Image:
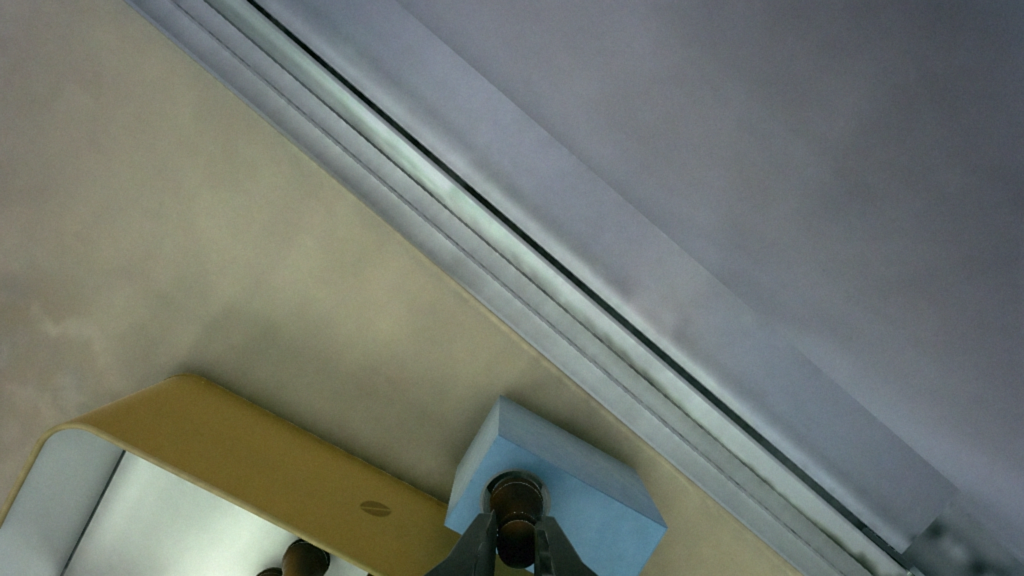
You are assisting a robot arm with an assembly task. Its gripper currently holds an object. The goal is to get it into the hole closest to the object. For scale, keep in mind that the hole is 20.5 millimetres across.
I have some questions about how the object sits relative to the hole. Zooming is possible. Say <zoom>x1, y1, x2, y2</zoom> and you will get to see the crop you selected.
<zoom>420, 396, 600, 576</zoom>
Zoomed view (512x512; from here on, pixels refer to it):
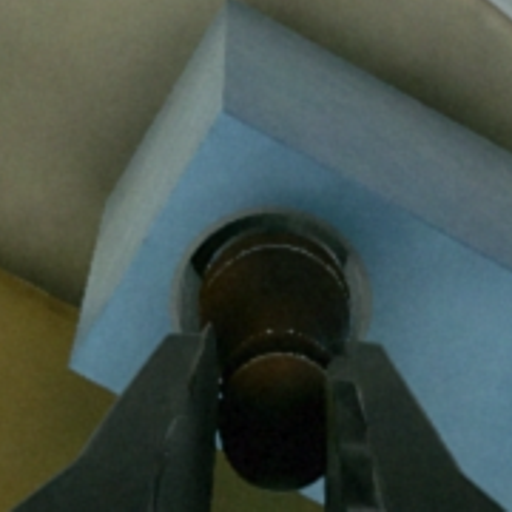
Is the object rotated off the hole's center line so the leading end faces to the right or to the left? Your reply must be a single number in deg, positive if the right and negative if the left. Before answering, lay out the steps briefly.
Leading end at (273, 290)
20 mm back along its center line: (279, 398)
If it were straight, that would be at (277, 398)
The difference has a component of 2.7 px to the right
At about 10.63 px/mm, that's 2.7 / 10.63 = 0.3 mm
Its rear end leans asin(0.3 / 20) = 1° that way, so its leading end points to the left
Answer: -1
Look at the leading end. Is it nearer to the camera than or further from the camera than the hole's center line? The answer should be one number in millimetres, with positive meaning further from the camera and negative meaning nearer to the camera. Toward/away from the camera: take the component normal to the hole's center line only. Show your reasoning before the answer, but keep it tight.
Leading end at (273, 290), hole at (270, 303)
Gap along the axis ≈ 1.7 mm
Pushed straight in, it lands at (273, 282)
Its miss has a component of 21.0 px nearer to the camera
Scale that way ≈ 8.76 px/mm
Offset = 21.0 / 8.76 = 2.4 mm
Answer: -2.4
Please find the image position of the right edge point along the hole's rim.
(365, 300)
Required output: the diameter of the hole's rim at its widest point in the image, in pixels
188 px
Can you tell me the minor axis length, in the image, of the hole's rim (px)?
179 px
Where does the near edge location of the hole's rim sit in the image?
(267, 212)
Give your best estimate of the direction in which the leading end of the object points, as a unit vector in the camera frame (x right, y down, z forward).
[-0.02, -0.09, 1.00]
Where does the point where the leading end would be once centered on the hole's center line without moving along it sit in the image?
(271, 311)
